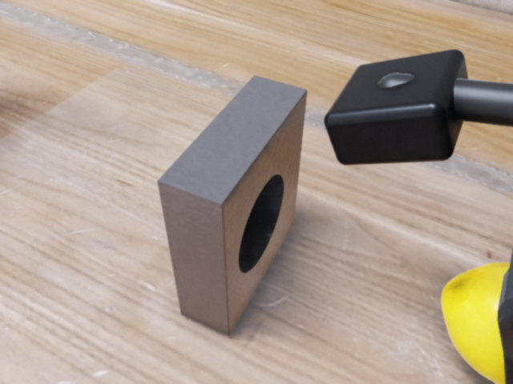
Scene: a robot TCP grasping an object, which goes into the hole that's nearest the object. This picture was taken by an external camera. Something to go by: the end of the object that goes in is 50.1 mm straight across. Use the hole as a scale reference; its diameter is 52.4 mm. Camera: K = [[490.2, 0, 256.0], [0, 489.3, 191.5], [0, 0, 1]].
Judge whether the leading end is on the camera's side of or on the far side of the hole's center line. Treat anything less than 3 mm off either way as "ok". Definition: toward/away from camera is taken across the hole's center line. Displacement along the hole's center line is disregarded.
far side
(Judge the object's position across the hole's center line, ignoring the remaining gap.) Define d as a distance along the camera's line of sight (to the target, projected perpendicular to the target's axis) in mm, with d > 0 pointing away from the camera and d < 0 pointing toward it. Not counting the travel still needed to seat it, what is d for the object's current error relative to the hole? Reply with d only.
14
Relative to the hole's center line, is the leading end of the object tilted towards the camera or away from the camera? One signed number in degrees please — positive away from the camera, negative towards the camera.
-8
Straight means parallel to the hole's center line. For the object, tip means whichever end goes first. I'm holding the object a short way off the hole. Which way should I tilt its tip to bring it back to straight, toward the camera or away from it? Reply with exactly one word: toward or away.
away
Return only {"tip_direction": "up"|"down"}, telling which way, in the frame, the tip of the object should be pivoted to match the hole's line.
{"tip_direction": "down"}
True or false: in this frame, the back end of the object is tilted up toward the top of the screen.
False
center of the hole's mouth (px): (262, 223)
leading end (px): (443, 288)
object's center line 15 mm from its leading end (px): (474, 303)
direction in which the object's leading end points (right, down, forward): [-0.88, -0.45, 0.17]
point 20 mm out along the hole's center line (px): (299, 237)
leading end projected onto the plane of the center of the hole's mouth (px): (269, 224)
